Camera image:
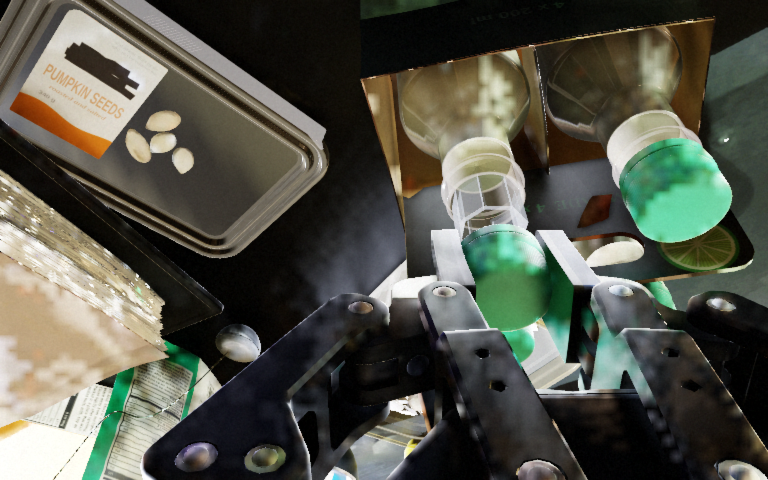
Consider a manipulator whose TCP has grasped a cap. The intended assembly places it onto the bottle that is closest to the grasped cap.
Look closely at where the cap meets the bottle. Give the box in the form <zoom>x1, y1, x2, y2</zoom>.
<zoom>430, 200, 580, 350</zoom>
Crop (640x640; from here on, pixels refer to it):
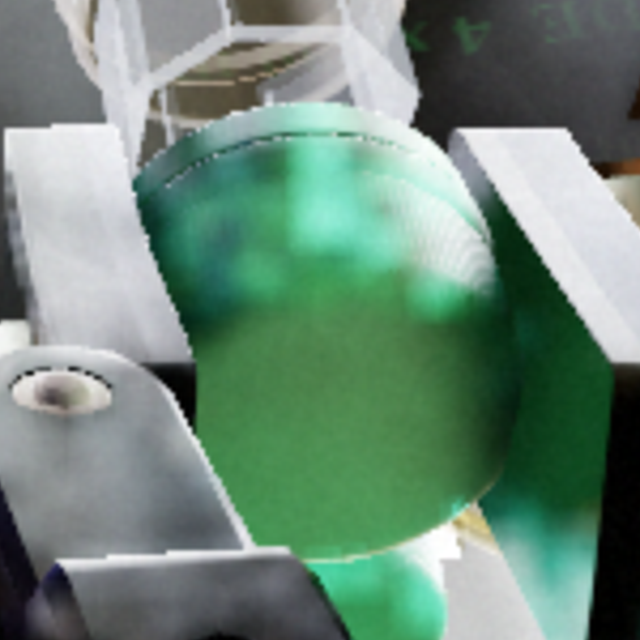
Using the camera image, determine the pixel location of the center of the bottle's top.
x=265, y=133
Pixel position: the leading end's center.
x=285, y=250
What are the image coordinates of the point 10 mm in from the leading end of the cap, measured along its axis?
x=309, y=349
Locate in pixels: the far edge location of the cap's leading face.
x=315, y=383
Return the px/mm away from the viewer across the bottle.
10.4
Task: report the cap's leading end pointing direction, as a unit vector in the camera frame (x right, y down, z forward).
[0.00, -0.61, 0.79]
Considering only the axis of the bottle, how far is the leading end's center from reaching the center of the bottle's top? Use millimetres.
6.1 mm
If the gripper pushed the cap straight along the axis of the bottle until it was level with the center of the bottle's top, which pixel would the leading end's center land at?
x=271, y=186
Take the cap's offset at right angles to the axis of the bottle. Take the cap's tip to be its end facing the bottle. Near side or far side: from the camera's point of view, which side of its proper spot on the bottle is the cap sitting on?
Far side
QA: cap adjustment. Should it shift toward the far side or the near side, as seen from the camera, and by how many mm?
Near side, 5.3 mm
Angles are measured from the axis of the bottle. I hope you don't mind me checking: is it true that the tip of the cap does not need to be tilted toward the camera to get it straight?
No
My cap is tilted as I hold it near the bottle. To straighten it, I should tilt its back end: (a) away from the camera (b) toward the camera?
a
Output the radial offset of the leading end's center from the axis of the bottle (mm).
5.3
